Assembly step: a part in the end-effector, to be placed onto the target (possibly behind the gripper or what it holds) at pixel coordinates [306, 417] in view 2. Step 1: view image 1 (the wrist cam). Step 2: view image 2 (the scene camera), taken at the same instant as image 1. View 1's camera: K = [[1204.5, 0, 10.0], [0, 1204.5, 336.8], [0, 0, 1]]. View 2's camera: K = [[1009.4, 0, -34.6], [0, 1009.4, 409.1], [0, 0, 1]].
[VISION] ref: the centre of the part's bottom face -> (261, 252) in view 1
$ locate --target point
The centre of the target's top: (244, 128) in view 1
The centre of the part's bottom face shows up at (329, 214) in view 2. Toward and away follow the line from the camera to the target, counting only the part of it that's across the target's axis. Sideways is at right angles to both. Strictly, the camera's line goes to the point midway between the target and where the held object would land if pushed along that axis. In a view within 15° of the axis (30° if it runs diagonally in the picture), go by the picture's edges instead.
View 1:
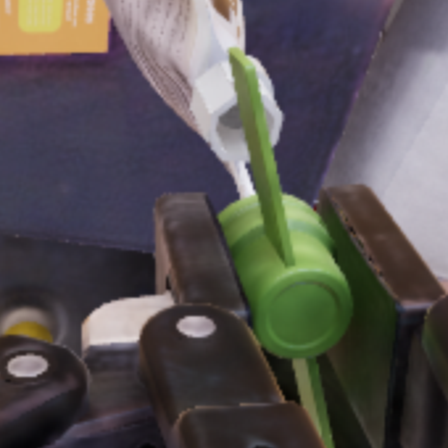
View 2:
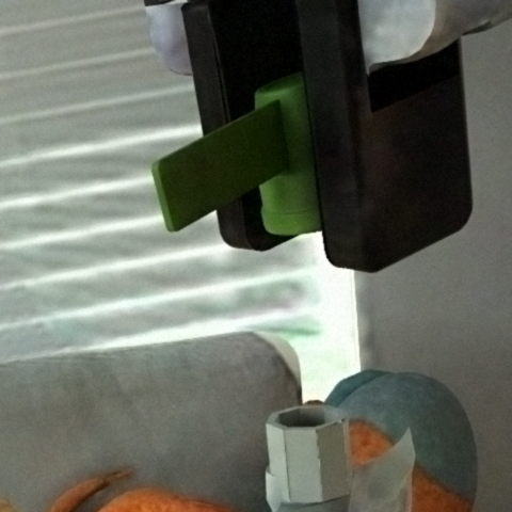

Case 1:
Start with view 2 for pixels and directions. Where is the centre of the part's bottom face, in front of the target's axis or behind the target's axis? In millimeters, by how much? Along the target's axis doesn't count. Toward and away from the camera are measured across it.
1.9 mm in front
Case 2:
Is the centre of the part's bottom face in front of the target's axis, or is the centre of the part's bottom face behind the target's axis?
in front
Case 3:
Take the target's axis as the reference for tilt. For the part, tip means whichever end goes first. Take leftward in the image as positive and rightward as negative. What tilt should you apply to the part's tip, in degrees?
7°
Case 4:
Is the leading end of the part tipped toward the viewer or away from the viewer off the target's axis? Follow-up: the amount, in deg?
6° away
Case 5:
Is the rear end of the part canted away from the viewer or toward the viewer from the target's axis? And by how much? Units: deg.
6° toward
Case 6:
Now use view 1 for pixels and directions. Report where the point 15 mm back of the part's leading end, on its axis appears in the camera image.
(293, 299)
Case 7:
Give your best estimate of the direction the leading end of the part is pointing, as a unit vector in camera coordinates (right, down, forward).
[-0.09, -0.46, 0.88]
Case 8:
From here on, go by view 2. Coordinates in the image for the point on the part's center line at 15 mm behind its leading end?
(307, 112)
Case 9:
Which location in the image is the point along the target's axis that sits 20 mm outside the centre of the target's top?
(296, 293)
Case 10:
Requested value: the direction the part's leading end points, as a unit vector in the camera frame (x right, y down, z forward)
[0.32, 0.89, 0.32]
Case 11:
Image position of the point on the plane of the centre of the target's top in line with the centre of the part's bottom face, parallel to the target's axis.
(343, 418)
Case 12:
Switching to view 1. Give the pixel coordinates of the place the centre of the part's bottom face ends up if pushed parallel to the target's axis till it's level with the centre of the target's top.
(211, 146)
